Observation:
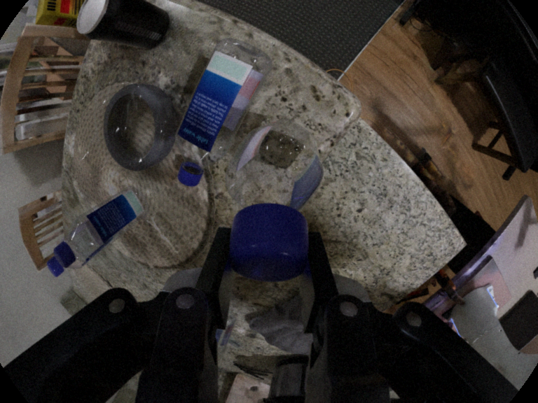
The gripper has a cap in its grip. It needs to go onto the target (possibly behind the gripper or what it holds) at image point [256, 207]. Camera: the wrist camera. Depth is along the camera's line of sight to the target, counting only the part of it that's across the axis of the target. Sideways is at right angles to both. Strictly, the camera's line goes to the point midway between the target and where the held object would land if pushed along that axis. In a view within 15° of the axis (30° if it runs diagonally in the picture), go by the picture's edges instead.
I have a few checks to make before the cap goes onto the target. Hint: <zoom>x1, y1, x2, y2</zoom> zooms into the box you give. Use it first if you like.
<zoom>200, 150, 380, 330</zoom>
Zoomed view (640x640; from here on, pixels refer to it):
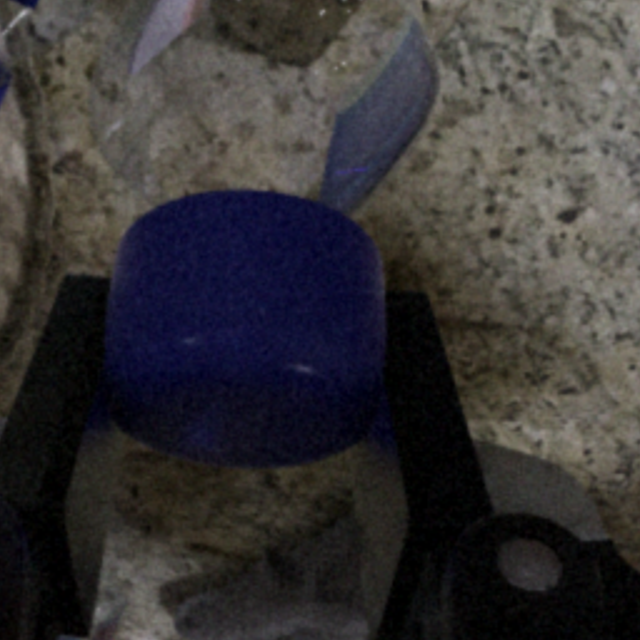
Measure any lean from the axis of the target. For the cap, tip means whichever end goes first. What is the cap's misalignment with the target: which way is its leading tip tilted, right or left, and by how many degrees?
Left, 14.8 degrees
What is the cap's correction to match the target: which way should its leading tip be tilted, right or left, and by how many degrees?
Right, 14.8 degrees
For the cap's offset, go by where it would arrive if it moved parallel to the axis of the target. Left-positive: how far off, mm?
-9 mm
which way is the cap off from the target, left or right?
right
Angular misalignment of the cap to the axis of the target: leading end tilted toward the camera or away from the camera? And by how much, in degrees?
Toward, 20.7°
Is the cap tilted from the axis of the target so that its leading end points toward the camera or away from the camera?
Toward
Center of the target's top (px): x=199, y=203
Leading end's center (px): x=248, y=273
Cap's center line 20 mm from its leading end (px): x=240, y=430
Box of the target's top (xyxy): [111, 116, 292, 282]
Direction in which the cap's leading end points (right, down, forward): [0.05, -0.75, 0.66]
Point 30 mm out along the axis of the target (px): x=133, y=328
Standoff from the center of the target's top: 15 mm
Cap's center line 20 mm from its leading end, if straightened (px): x=212, y=378
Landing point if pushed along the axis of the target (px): x=268, y=215
